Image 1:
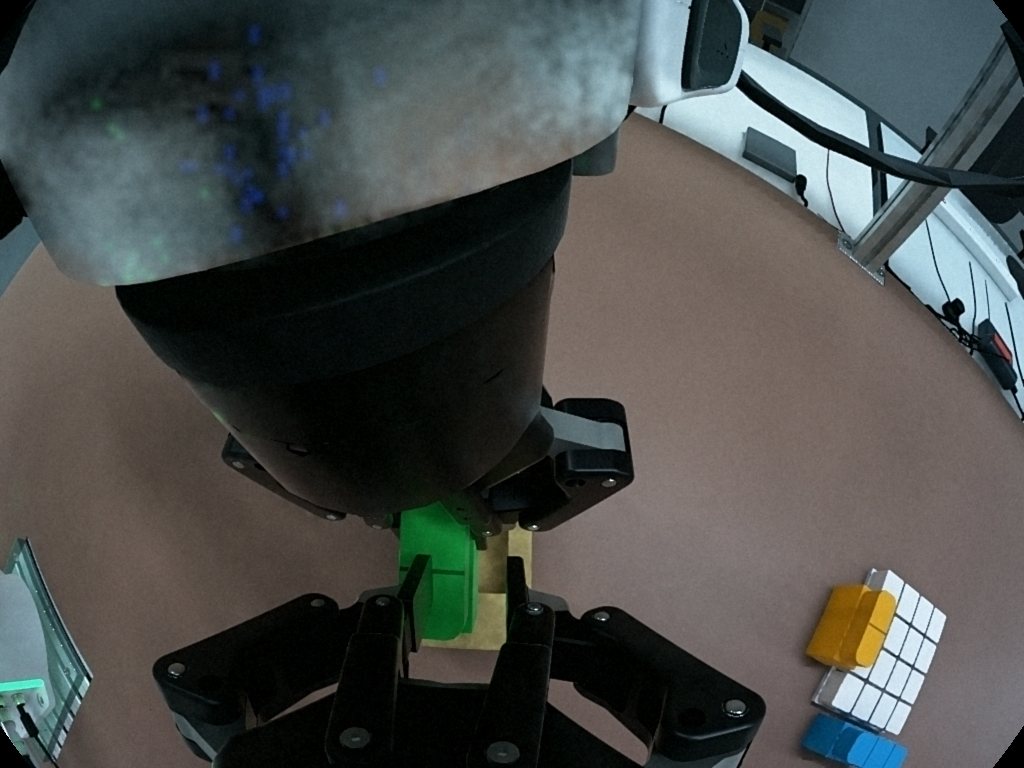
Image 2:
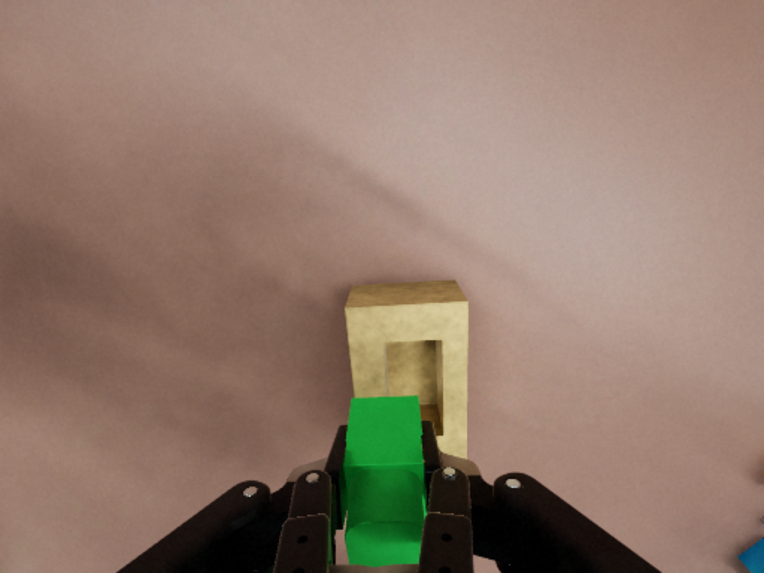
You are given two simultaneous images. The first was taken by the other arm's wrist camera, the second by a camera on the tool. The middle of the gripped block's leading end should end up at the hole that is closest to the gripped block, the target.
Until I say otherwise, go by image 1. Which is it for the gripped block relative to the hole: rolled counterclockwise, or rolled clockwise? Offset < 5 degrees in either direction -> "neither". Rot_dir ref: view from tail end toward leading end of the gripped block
neither
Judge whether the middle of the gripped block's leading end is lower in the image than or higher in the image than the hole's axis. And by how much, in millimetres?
lower, 11 mm
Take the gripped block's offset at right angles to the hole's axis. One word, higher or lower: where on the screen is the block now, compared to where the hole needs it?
lower
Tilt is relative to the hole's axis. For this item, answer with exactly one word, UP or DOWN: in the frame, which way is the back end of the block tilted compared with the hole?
DOWN
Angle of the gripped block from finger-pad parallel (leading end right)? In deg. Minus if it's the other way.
0
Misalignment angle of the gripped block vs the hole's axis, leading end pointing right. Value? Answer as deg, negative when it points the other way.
0
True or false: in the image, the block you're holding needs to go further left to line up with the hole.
False
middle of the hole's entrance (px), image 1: (481, 540)
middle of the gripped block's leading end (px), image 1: (448, 557)
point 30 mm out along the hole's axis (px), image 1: (478, 539)
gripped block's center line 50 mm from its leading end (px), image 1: (433, 569)
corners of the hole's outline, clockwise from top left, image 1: (456, 488), (509, 489), (507, 593), (453, 592)
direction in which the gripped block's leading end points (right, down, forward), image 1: [-0.02, 0.30, 0.95]
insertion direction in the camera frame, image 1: [-0.02, 0.39, 0.92]
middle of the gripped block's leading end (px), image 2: (388, 445)
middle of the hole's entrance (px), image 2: (414, 391)
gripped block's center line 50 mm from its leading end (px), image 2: (388, 556)
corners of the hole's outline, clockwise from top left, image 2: (382, 342), (442, 339), (443, 435), (389, 437)
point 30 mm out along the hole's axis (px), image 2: (418, 428)
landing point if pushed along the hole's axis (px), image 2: (388, 408)
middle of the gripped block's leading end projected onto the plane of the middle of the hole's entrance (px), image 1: (454, 557)
